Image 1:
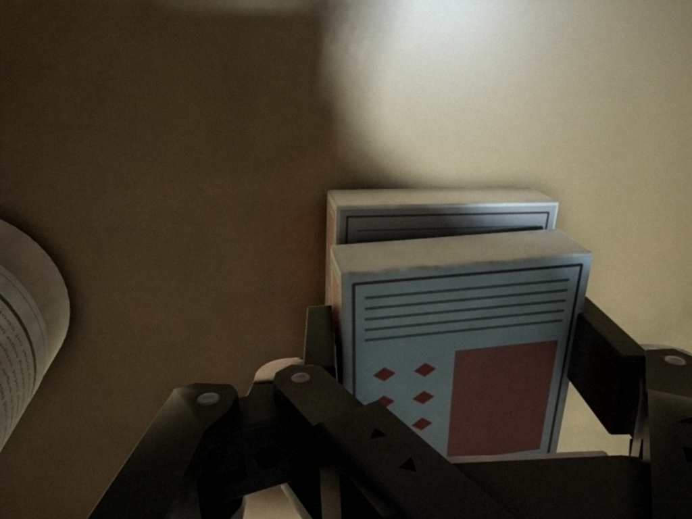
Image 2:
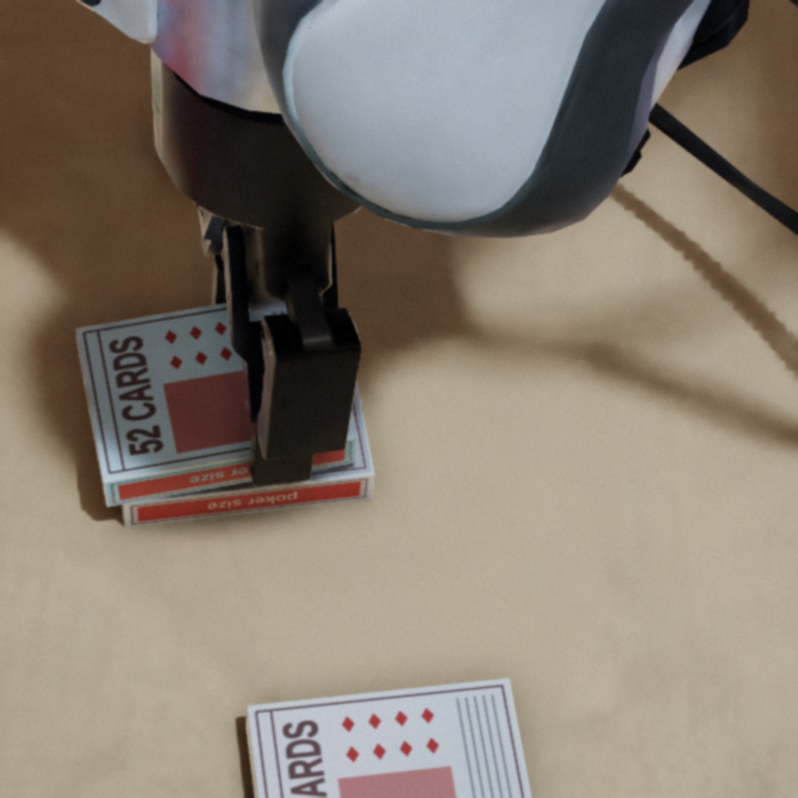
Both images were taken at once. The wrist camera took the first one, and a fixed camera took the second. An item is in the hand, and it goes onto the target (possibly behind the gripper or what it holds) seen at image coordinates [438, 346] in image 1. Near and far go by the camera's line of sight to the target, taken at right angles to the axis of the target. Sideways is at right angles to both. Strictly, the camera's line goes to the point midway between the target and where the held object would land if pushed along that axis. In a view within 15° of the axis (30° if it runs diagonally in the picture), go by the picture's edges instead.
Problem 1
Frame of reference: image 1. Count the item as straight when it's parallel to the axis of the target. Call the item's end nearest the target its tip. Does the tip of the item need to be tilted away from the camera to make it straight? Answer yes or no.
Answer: yes
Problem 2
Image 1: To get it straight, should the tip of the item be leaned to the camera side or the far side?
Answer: Lean it 2° to the far side.
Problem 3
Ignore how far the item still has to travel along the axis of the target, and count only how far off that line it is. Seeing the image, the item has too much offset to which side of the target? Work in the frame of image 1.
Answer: The left
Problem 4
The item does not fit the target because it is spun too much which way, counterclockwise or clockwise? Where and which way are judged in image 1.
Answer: counterclockwise
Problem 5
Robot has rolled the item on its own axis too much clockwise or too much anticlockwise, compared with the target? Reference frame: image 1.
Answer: anticlockwise
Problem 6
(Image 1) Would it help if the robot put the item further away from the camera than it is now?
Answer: No
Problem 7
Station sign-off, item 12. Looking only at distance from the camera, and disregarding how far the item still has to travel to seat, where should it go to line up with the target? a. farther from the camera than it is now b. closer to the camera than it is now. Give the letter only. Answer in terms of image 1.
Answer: b
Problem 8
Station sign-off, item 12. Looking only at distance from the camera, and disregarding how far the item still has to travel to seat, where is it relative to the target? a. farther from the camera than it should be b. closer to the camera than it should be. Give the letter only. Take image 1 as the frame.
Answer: a
